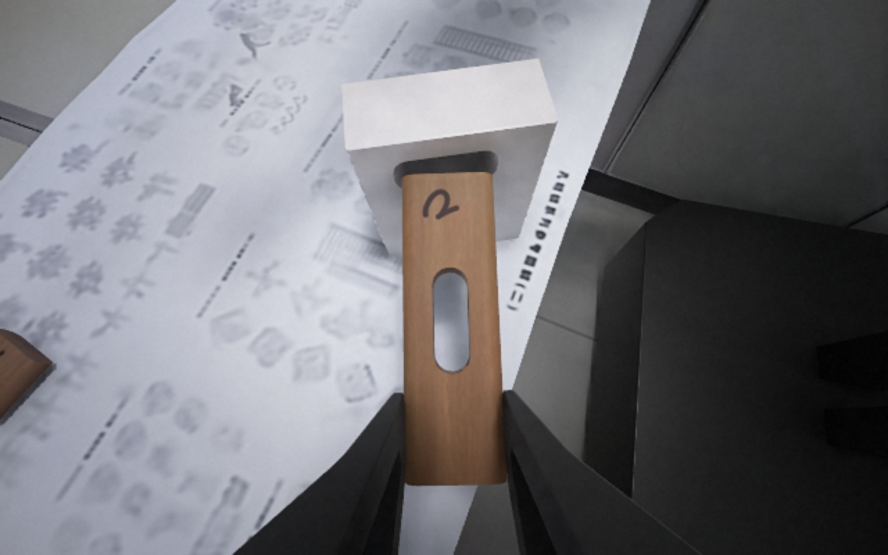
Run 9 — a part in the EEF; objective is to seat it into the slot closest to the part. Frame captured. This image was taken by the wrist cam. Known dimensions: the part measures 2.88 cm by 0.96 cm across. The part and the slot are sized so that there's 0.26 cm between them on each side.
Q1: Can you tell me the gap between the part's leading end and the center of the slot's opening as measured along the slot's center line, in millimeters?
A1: 3.5 mm
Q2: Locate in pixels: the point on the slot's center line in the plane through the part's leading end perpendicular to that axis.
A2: (447, 180)
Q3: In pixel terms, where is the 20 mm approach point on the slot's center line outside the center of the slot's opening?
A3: (455, 225)
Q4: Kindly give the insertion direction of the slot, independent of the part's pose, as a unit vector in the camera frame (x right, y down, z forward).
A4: [-0.14, -0.92, 0.36]
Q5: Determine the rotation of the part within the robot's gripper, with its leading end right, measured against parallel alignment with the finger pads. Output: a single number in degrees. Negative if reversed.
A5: 0
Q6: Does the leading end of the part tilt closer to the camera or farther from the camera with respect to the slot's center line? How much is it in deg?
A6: closer, 12 degrees
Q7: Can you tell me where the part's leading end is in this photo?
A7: (447, 179)
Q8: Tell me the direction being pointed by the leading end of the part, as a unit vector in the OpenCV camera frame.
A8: [-0.03, -0.99, 0.15]
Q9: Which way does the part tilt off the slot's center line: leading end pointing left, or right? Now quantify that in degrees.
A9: right, 8 degrees
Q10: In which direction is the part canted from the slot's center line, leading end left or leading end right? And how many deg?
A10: right, 8 degrees
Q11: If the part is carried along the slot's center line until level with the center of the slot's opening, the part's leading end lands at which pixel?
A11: (445, 170)
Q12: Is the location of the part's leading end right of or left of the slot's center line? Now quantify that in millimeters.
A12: left, 0.1 mm
